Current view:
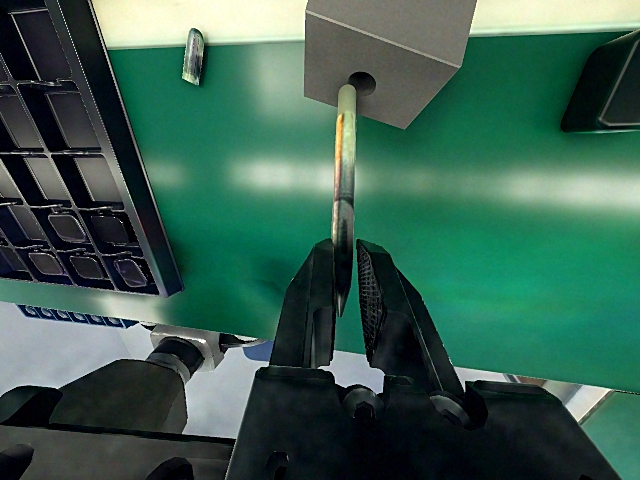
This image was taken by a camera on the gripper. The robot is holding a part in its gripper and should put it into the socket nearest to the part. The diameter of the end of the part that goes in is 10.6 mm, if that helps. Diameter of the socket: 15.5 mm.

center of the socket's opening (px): [361, 84]
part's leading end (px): [347, 91]
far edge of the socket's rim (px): [358, 95]
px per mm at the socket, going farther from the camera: 1.6
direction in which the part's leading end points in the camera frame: [0.05, -0.99, 0.15]
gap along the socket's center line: 2.4 mm
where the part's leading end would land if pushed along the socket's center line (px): [348, 87]

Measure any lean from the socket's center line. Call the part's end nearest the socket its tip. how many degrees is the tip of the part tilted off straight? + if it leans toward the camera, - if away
-6.4°

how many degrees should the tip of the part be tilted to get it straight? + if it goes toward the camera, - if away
+6.4°

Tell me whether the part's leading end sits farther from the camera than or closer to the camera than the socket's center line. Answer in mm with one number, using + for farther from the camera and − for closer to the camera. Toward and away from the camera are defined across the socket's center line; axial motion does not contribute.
+3.9

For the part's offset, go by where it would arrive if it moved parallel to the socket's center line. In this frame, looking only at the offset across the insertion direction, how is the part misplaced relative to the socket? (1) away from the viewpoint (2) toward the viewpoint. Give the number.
1
